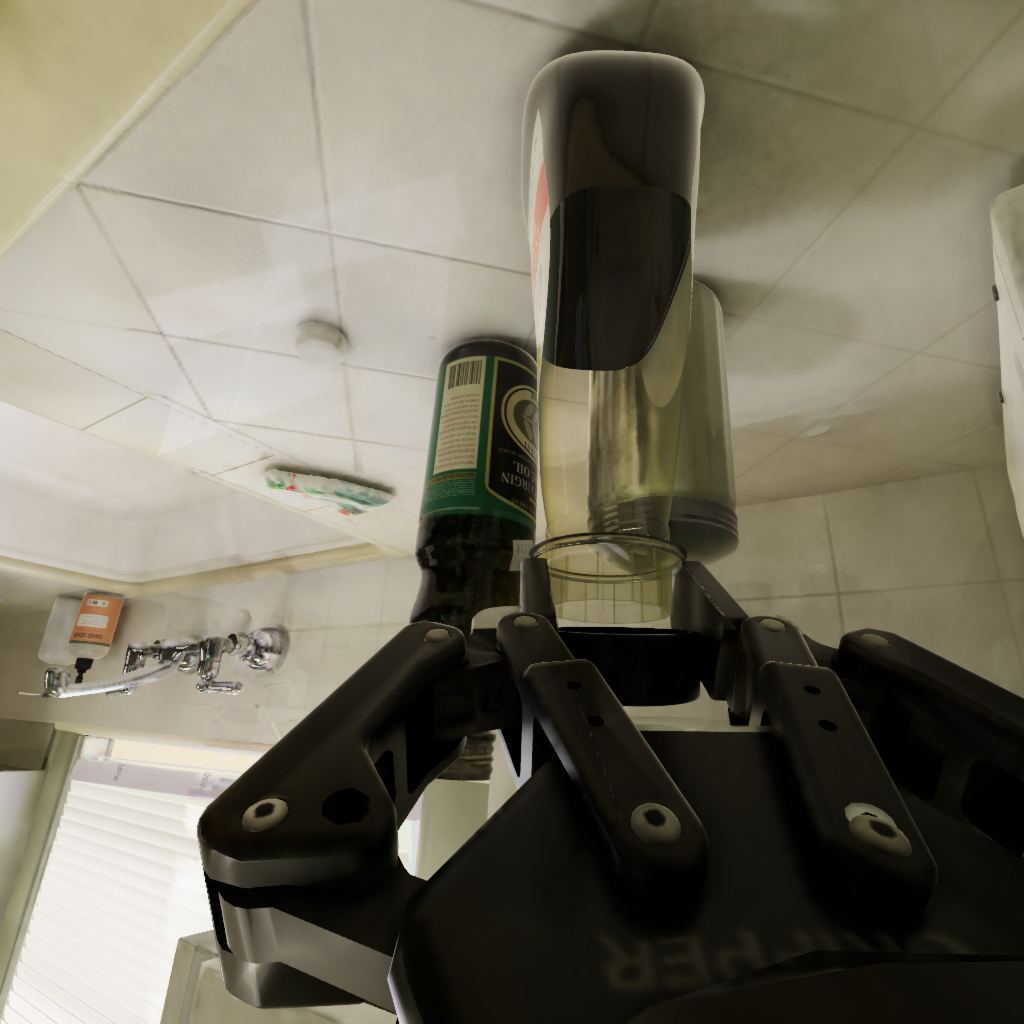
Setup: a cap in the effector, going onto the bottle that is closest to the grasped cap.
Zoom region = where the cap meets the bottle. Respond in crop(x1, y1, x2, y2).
crop(530, 480, 810, 760)
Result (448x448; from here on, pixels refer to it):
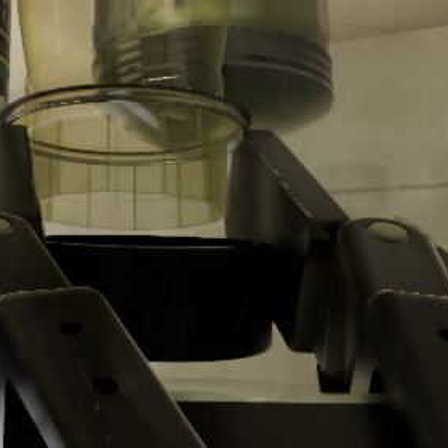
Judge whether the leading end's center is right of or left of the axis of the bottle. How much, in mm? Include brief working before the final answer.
Leading end at x=142, y=239, bottle at x=122, y=212
Gap along the axis ≈ 5.3 mm
Pushed straight on, it lands at x=142, y=207
Its miss has a component of 19.6 px right
Scale that way ≈ 6.06 px/mm
Offset = 19.6 / 6.06 = 3.2 mm
Final answer: right, 3.2 mm
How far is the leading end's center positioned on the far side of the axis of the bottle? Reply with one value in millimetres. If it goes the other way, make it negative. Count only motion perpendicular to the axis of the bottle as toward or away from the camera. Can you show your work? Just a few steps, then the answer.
Leading end at x=142, y=239, bottle at x=122, y=212
Gap along the axis ≈ 5.3 mm
Pushed straight on, it lands at x=142, y=207
Its miss has a component of 5.6 px toward the camera
Scale that way ≈ 1.19 px/mm
Offset = 5.6 / 1.19 = 4.7 mm
Final answer: -4.7
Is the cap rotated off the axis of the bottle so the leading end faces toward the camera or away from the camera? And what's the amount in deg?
toward, 12 degrees
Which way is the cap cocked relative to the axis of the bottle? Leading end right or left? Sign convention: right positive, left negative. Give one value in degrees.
0
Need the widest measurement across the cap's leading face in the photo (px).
255 px
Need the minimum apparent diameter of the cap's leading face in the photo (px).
13 px
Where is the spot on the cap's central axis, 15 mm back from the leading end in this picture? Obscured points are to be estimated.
x=143, y=334
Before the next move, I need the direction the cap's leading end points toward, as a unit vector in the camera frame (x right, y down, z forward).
[0.02, -0.99, 0.15]
